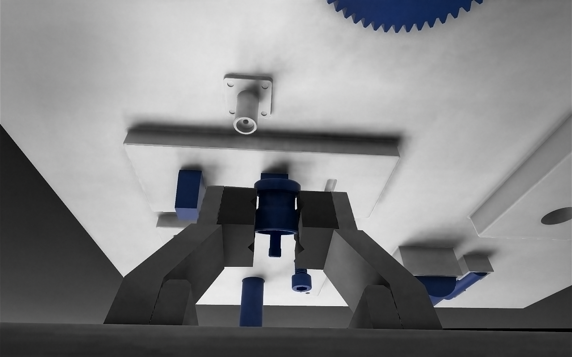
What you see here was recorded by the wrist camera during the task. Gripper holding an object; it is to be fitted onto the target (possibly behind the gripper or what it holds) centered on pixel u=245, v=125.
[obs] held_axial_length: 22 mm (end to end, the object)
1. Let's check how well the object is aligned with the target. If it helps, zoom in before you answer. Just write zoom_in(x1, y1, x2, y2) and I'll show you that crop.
zoom_in(140, 70, 340, 270)
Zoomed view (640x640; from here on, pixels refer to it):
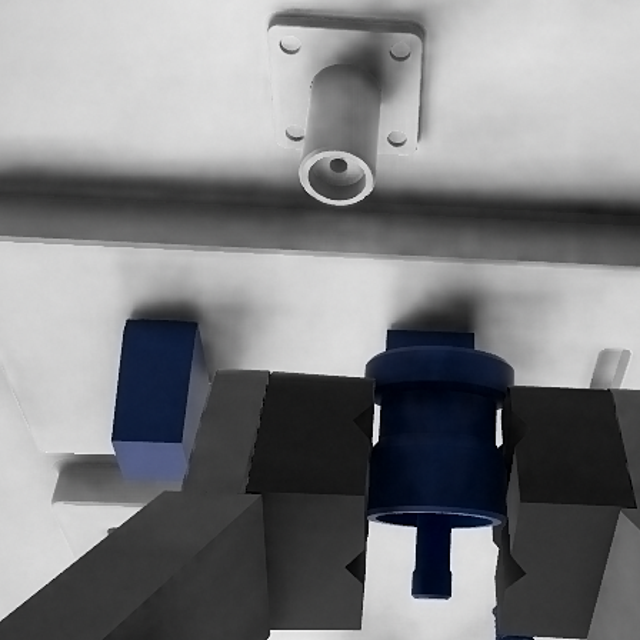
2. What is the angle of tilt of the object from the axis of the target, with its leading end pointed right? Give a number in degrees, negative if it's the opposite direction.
0.2
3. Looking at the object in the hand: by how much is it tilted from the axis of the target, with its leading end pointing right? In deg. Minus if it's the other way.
0.2
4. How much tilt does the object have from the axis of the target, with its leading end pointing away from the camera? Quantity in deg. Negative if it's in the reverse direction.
-22.8
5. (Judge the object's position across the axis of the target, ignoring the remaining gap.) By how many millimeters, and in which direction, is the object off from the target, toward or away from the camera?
3.6 mm away from the camera
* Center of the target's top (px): (337, 178)
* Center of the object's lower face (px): (440, 366)
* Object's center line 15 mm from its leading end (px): (434, 520)
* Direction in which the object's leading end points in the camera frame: [0.03, -0.96, 0.29]
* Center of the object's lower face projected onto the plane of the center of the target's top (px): (440, 210)
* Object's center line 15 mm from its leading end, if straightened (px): (439, 499)
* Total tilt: 22.8 degrees
